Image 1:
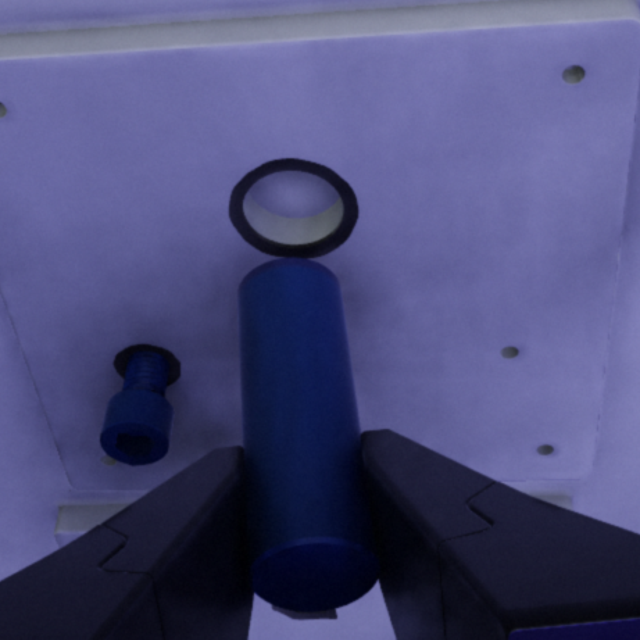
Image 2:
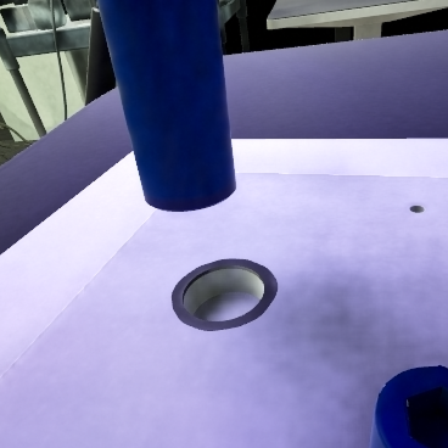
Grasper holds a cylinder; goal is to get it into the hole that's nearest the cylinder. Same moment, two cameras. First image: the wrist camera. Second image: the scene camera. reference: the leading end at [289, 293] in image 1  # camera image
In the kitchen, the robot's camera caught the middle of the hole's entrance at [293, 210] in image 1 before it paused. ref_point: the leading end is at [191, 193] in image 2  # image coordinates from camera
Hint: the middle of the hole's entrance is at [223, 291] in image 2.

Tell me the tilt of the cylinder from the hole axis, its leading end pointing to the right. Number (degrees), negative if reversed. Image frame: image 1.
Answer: -6
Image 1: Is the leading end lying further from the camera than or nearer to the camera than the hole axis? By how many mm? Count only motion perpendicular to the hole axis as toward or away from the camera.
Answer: 2.2 mm nearer
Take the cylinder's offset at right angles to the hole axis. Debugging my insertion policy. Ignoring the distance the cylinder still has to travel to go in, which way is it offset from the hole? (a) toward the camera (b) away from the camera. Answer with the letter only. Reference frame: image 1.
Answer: a
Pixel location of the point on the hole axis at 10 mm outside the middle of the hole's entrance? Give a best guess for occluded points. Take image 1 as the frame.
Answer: [290, 250]
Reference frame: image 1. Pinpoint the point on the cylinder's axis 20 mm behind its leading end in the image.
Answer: [297, 393]
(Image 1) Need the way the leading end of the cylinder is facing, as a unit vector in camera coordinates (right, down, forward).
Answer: [-0.05, -0.66, 0.75]
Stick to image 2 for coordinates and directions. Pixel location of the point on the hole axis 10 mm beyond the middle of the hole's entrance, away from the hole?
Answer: [214, 252]
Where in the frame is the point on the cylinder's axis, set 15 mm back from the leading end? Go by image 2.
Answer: [175, 103]
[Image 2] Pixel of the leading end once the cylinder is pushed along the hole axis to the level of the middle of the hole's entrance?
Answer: [214, 288]
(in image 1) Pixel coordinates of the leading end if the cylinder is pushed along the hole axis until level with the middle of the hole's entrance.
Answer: [294, 200]
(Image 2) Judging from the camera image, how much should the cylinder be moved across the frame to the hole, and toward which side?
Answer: 1.6 mm toward the right
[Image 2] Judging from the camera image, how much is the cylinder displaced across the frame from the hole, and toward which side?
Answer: 1.6 mm toward the left
